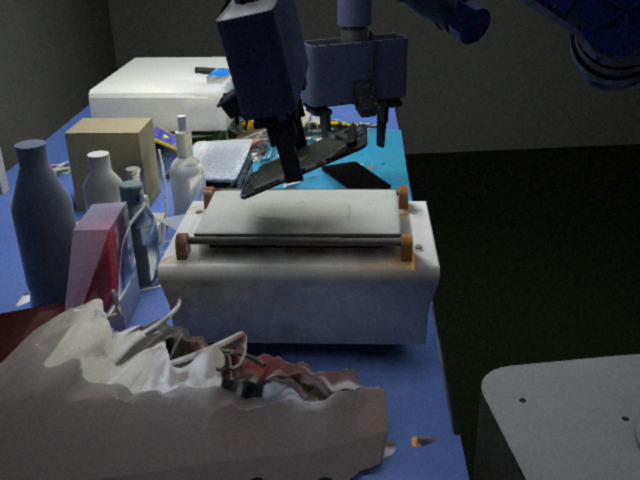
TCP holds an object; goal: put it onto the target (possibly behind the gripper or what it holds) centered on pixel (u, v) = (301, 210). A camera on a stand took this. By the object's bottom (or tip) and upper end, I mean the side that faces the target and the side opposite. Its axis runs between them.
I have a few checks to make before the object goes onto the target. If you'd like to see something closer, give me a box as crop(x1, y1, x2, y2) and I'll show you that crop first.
crop(150, 0, 520, 370)
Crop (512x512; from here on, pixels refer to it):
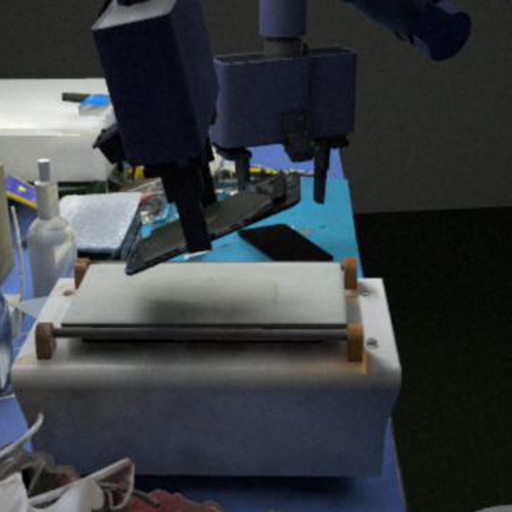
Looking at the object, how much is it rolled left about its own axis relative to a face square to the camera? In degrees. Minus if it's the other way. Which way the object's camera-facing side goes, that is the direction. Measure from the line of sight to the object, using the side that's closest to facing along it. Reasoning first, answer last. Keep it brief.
Across its bottom, its midline runs from (130, 262) to (301, 187)
Square to the camera, that would run from (129, 270) to (298, 181)
So it's rolled about 13° left
Final answer: 13
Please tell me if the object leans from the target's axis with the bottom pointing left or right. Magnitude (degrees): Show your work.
Bottom at (214, 225)
10 mm back along its center line: (207, 213)
If it were straight, that would be at (213, 211)
The difference has a component of 6.1 px left
At about 1.46 px/mm, that's 6.1 / 1.46 = 4.2 mm
Its upper end leans asin(4.2 / 10) = 25° that way, so its bottom points right
Final answer: 25° right
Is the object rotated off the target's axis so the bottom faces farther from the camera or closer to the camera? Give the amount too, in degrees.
1° farther
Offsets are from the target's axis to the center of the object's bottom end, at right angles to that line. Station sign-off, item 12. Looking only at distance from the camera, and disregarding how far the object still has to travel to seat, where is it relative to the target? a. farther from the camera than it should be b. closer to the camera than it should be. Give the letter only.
b
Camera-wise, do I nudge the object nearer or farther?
farther
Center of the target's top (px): (209, 290)
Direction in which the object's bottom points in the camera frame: [0.43, 0.80, 0.41]
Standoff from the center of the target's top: 52.8 mm
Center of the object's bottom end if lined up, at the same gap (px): (207, 220)
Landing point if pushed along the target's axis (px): (216, 296)
